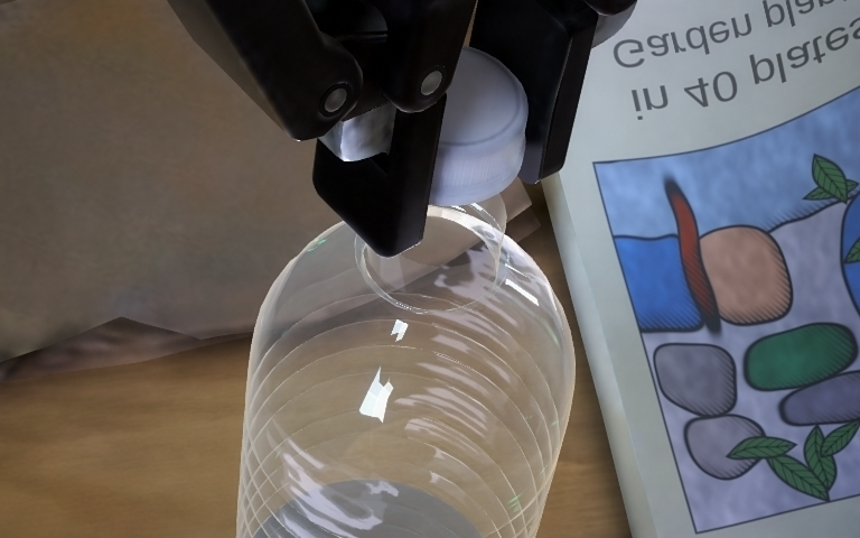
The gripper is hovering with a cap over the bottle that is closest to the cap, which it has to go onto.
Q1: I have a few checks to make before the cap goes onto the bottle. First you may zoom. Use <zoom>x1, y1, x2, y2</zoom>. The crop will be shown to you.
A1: <zoom>220, 30, 620, 430</zoom>
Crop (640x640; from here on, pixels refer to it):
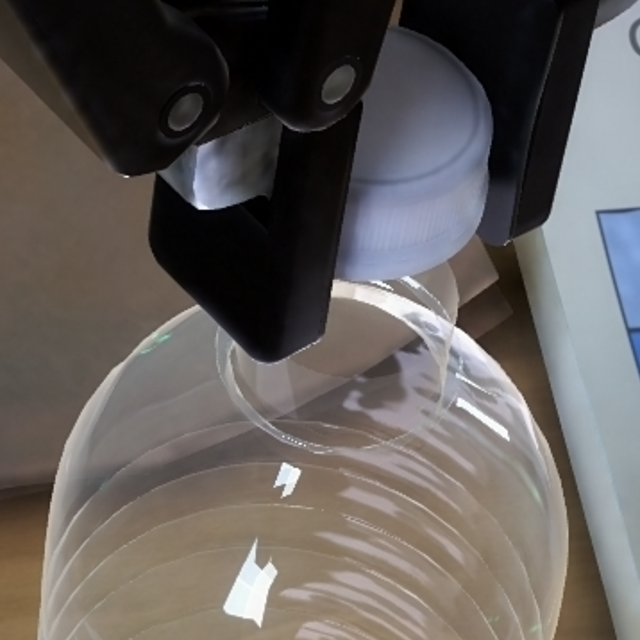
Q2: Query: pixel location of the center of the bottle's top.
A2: (340, 346)
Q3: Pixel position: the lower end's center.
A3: (351, 183)
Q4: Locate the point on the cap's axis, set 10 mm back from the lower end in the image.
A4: (363, 115)
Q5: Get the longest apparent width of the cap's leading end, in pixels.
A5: 268
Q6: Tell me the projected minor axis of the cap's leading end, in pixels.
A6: 189
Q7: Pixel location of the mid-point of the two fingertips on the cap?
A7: (353, 245)
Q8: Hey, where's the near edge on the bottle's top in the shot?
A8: (323, 446)
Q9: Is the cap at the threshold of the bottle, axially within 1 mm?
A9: no
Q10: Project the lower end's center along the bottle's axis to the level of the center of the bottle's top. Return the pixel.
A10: (327, 323)
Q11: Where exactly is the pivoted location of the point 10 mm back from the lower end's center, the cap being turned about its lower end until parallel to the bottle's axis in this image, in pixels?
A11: (362, 120)
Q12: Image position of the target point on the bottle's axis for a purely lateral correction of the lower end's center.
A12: (365, 206)
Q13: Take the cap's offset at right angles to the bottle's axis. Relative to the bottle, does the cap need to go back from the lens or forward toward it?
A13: Forward toward the lens, 2.8 mm.
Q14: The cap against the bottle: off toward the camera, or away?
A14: away
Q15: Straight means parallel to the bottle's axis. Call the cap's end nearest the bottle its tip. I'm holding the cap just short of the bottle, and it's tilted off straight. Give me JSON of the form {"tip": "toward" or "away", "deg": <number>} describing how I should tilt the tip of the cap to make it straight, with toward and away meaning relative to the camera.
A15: {"tip": "away", "deg": 4.4}
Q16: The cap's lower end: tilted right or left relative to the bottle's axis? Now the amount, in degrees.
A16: 0.3° left
